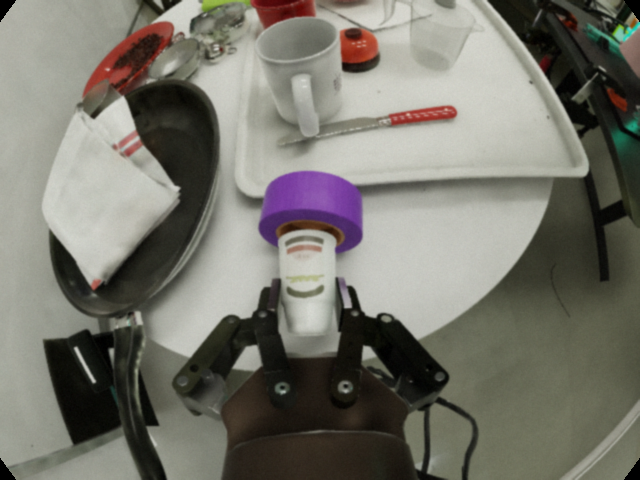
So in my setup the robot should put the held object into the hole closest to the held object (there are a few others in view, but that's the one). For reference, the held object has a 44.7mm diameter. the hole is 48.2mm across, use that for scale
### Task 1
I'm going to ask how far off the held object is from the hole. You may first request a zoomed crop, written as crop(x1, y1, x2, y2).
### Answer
crop(200, 150, 400, 350)
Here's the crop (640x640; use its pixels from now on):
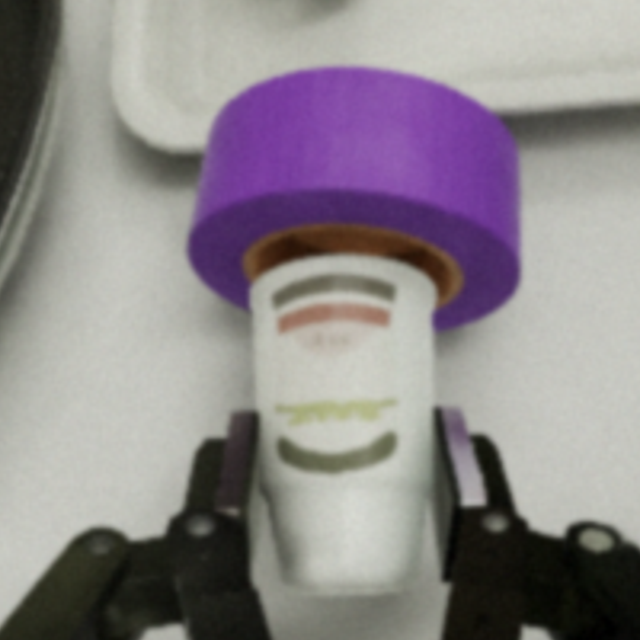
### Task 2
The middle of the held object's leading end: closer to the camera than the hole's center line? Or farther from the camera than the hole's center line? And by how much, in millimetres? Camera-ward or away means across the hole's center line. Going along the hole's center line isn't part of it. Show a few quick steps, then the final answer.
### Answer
Leading end at (342, 293), hole at (352, 276)
Gap along the axis ≈ 4.1 mm
Pushed straight in, it lands at (344, 277)
Its miss has a component of 1.7 px farther from the camera
Scale that way ≈ 1.73 px/mm
Offset = 1.7 / 1.73 = 1.0 mm
=> Farther, 1.0 mm
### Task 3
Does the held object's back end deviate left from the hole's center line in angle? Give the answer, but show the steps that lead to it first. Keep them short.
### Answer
Leading end at (342, 293)
50 mm back along its center line: (347, 500)
If it were straight, that would be at (324, 499)
The difference has a component of 22.8 px right
At about 4.53 px/mm, that's 22.8 / 4.53 = 5.0 mm
Its back end leans asin(5.0 / 50) = 6° that way, so its leading end points left
=> No
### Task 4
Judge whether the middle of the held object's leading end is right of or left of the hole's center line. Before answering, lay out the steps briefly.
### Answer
Leading end at (342, 293), hole at (352, 276)
Gap along the axis ≈ 4.1 mm
Pushed straight in, it lands at (344, 277)
Its miss has a component of 8.2 px left
Scale that way ≈ 4.14 px/mm
Offset = 8.2 / 4.14 = 2.0 mm
=> Left
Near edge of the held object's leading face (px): (346, 252)
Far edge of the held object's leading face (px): (340, 326)
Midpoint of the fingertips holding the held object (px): (345, 433)
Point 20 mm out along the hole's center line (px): (345, 354)
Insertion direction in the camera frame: [0.07, -0.91, 0.41]
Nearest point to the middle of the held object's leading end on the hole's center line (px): (351, 292)
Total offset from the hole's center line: 2.2 mm
